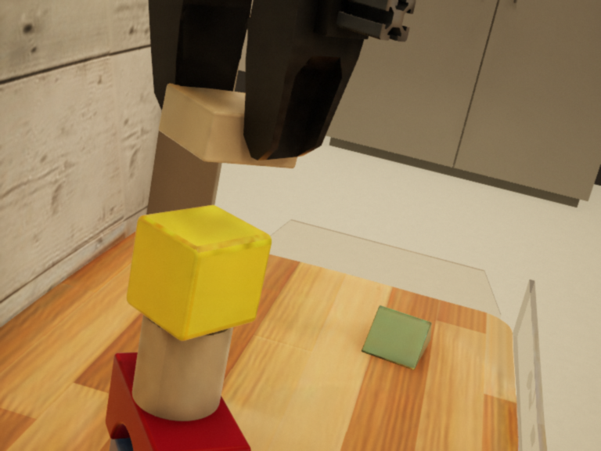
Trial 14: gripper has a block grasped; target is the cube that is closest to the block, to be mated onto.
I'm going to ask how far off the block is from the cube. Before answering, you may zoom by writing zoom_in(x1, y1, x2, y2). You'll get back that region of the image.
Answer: zoom_in(100, 40, 370, 310)
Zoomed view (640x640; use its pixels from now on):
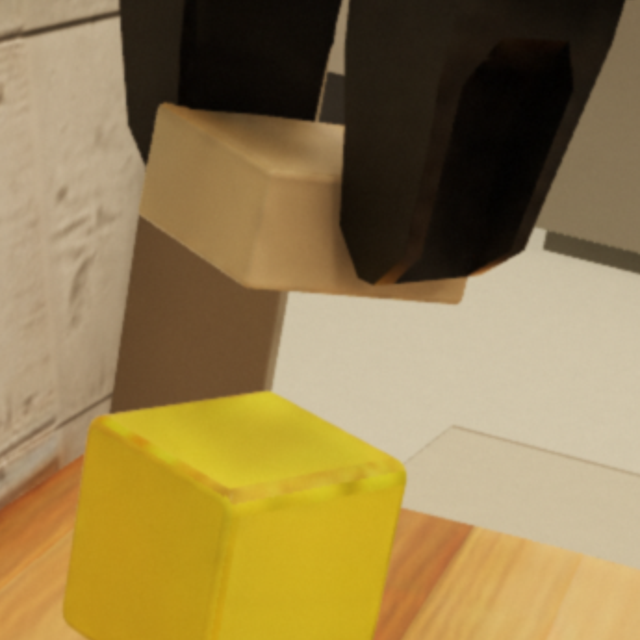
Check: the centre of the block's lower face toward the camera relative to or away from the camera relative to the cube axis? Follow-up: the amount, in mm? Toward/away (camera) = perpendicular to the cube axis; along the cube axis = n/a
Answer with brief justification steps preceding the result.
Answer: Lower end at (297, 260), cube at (253, 435)
Gap along the axis ≈ 24.0 mm
Pushed straight on, it lands at (265, 444)
Its miss has a component of 6.4 px toward the camera
Scale that way ≈ 2.9 px/mm
Offset = 6.4 / 2.9 = 2.2 mm
So: 2.2 mm toward
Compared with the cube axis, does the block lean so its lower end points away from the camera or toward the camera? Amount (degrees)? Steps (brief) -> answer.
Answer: If it were straight, the block would be seen about 74° from end-on
It's seen about 77° from end-on
Its tail end leans 77 - 74 = 3° away from the camera, so its lower end points toward the camera
So: 3 degrees toward
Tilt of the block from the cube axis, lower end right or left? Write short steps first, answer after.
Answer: Lower end at (297, 260)
10 mm back along its center line: (315, 179)
If it were straight, that would be at (311, 179)
The difference has a component of 3.5 px right
At about 8.51 px/mm, that's 3.5 / 8.51 = 0.4 mm
Its tail end leans asin(0.4 / 10) = 2° that way, so its lower end points left
So: left
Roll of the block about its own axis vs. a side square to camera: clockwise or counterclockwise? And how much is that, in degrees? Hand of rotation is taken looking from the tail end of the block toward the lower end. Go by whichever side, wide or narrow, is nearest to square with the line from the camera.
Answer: 31 degrees counterclockwise
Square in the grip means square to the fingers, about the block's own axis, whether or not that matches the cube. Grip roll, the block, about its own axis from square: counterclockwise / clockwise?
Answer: clockwise
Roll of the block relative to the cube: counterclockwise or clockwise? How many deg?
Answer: 13 degrees clockwise
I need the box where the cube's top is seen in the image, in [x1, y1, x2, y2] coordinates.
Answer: [91, 384, 413, 496]
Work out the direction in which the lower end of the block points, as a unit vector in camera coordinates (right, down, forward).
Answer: [-0.23, 0.93, 0.28]
